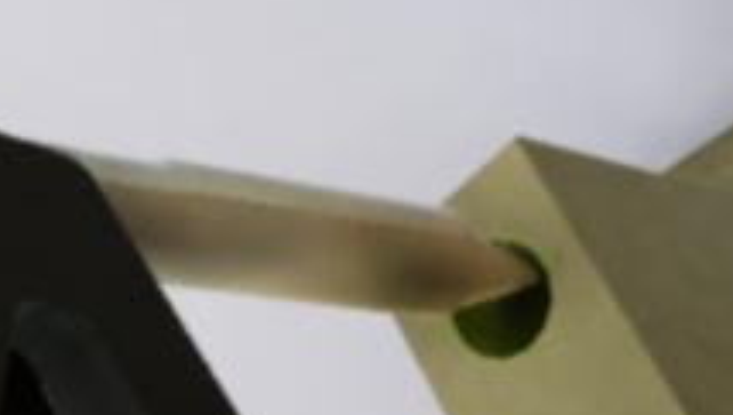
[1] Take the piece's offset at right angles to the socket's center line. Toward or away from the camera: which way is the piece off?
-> Toward the camera

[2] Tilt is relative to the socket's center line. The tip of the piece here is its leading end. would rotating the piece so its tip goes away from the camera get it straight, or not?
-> yes

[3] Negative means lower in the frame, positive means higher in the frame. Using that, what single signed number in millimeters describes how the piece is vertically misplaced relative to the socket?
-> +2.4 mm

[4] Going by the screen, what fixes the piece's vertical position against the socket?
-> Bring it lower
